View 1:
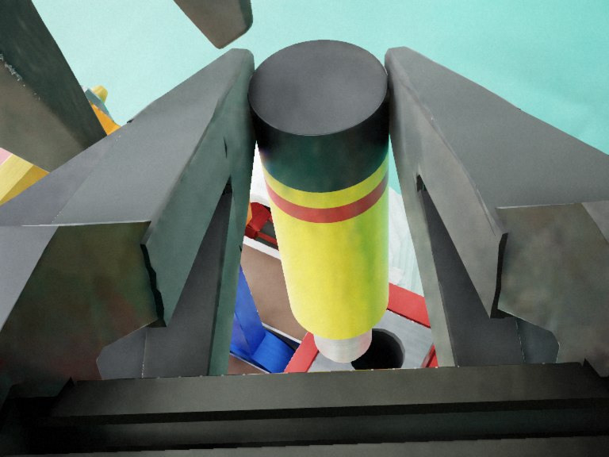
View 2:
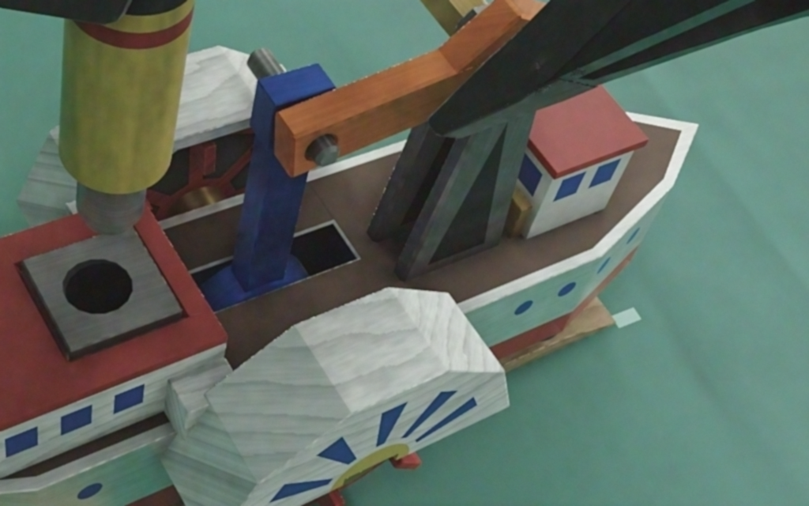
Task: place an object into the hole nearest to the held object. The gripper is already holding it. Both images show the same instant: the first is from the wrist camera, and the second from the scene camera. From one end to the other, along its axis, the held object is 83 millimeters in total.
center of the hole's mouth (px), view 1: (376, 353)
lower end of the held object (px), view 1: (343, 341)
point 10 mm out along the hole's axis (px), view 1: (375, 336)
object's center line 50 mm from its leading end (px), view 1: (330, 215)
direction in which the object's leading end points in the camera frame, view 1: [0.09, 0.60, 0.79]
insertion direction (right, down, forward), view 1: [0.11, 0.56, 0.82]
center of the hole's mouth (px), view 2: (97, 286)
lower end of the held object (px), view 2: (109, 213)
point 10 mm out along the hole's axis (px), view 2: (99, 258)
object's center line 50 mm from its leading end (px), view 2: (125, 50)
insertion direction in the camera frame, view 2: [-0.21, 0.60, 0.77]
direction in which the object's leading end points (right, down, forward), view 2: [-0.24, 0.57, 0.79]
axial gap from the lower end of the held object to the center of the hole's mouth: 1.50 cm
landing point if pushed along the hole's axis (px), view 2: (107, 255)
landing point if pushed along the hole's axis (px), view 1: (347, 366)
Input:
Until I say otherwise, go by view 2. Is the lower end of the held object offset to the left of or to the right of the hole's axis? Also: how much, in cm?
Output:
right, 0.17 cm
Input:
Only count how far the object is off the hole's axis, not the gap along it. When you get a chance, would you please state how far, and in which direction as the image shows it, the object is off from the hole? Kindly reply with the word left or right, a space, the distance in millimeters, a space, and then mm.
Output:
right 1.7 mm
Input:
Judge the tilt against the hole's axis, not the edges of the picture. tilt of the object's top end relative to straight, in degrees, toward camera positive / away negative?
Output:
+2°
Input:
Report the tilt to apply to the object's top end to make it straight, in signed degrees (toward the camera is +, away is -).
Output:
-2°
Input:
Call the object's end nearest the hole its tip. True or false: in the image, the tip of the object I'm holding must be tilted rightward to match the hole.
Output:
True
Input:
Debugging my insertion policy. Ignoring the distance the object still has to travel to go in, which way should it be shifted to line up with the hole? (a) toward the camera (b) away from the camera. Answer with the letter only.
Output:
a
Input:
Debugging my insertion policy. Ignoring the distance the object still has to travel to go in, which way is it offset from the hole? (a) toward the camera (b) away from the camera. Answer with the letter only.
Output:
b
